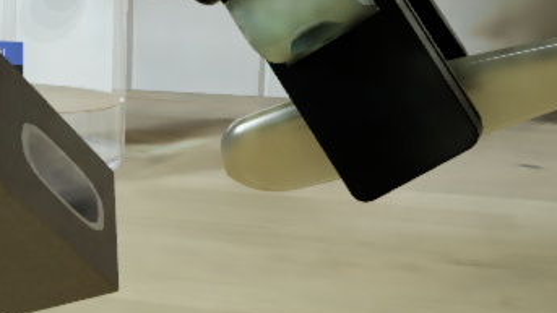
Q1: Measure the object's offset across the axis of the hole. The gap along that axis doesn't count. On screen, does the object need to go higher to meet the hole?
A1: Yes
